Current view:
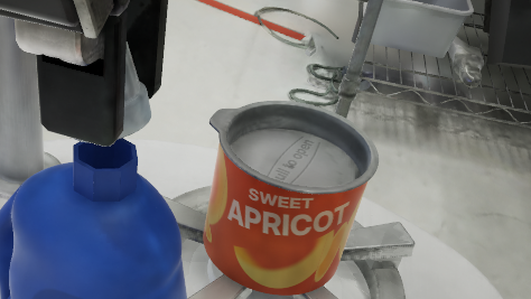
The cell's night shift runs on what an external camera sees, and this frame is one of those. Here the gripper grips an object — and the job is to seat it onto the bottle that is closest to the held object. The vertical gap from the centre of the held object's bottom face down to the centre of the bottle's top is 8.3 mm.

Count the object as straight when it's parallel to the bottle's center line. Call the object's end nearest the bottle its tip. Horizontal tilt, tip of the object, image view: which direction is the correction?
Left
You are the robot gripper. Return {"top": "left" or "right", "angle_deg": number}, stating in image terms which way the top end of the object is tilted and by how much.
{"top": "left", "angle_deg": 15}
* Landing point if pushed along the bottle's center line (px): (108, 146)
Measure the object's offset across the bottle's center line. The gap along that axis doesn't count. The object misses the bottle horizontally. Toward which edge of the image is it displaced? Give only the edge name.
right
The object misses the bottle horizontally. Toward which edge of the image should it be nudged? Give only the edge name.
left
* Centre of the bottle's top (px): (105, 152)
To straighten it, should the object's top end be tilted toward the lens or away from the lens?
Toward the lens, 8 degrees.
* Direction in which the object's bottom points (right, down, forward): [0.15, 0.85, 0.50]
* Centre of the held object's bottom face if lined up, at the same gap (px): (106, 128)
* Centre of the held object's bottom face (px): (109, 123)
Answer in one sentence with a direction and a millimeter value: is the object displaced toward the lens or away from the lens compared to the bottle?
It is displaced 3 mm away from the lens.
